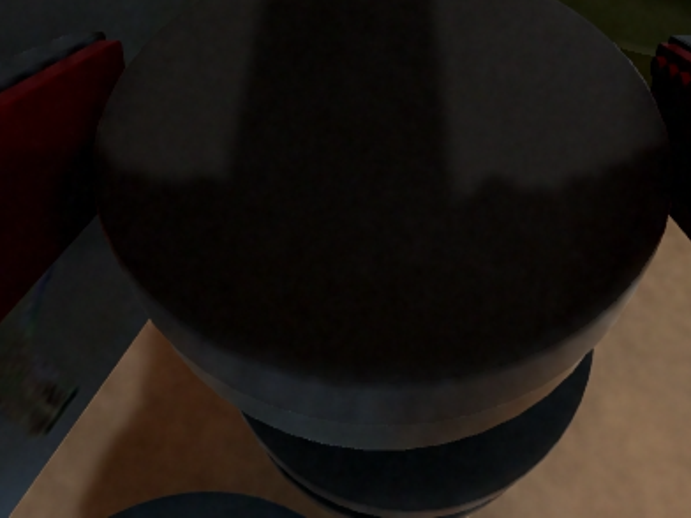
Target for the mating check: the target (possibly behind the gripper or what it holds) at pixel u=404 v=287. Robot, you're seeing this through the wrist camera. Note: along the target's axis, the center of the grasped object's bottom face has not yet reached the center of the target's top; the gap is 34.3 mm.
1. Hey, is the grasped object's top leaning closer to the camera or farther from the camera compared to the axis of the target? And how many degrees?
8 degrees farther
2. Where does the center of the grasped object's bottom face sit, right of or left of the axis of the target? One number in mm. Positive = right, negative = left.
-6
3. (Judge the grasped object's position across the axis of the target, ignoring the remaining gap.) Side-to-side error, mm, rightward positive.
-6 mm
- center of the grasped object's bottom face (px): (378, 205)
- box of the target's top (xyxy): [216, 135, 594, 506]
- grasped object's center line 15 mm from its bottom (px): (379, 145)
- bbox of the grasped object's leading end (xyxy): [144, 58, 614, 453]
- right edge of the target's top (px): (595, 308)
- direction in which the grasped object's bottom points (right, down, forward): [0.01, 0.72, 0.69]
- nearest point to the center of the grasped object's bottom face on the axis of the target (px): (414, 208)
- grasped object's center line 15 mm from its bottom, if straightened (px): (380, 156)
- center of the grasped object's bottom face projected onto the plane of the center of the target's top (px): (374, 285)
